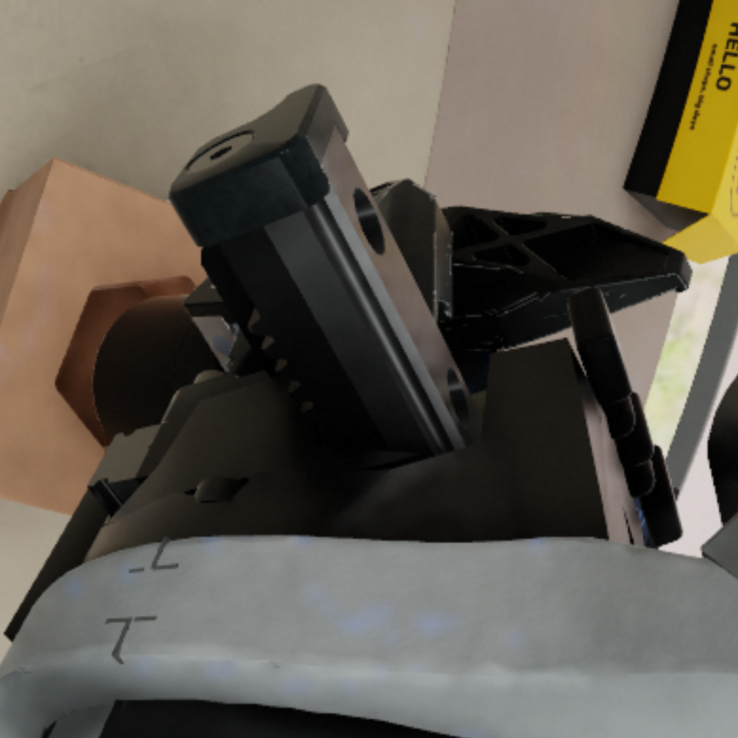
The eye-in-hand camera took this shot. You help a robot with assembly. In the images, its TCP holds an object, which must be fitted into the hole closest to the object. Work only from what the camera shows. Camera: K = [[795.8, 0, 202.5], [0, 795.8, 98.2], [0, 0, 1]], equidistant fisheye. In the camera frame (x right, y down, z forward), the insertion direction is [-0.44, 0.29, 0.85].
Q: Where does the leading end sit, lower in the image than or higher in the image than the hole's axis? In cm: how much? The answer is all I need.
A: 0.35 cm lower

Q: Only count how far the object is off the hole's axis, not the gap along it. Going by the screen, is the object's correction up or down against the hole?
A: The correction is up on the screen.

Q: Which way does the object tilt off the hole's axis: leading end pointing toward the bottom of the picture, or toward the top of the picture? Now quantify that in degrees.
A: 0.0°

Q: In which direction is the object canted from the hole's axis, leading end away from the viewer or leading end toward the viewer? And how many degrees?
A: 14.4° toward

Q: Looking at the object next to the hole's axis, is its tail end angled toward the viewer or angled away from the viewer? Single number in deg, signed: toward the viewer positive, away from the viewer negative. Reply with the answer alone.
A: -14.4

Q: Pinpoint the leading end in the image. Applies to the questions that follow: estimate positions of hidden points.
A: (162, 382)

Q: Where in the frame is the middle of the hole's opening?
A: (154, 369)

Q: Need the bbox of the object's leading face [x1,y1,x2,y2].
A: [89, 297, 226, 465]

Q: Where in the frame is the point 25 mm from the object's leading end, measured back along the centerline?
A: (221, 386)

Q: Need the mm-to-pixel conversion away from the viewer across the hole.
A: 3.2

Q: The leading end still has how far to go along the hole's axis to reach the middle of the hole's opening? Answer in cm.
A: 0.88 cm

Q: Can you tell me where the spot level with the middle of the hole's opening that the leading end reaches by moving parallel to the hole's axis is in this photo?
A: (150, 381)
